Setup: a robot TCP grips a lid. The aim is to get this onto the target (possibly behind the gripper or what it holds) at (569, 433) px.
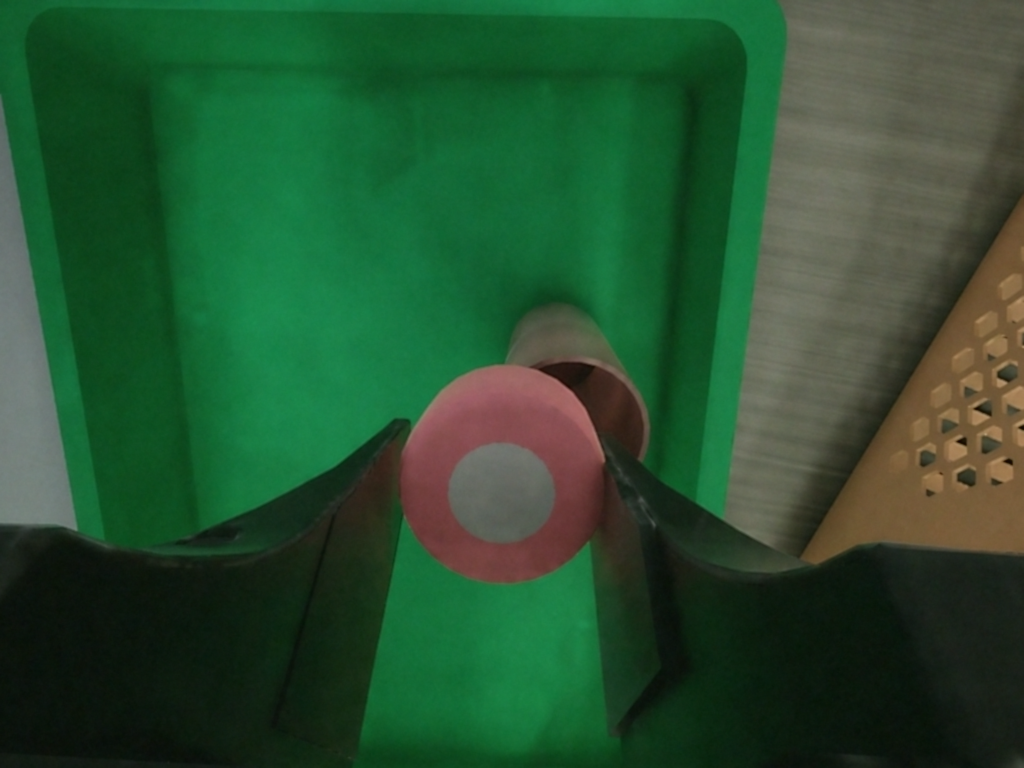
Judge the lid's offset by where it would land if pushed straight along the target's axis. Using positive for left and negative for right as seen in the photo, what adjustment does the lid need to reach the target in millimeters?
-16.0 mm

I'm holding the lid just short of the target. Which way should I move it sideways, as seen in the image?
Right.

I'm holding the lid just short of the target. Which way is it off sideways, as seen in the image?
Left.

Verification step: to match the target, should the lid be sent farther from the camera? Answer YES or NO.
NO

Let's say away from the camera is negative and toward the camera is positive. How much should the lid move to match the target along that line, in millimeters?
+1.6 mm

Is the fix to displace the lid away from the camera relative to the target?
No

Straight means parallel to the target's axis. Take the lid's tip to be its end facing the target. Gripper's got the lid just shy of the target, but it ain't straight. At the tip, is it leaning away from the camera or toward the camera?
Away
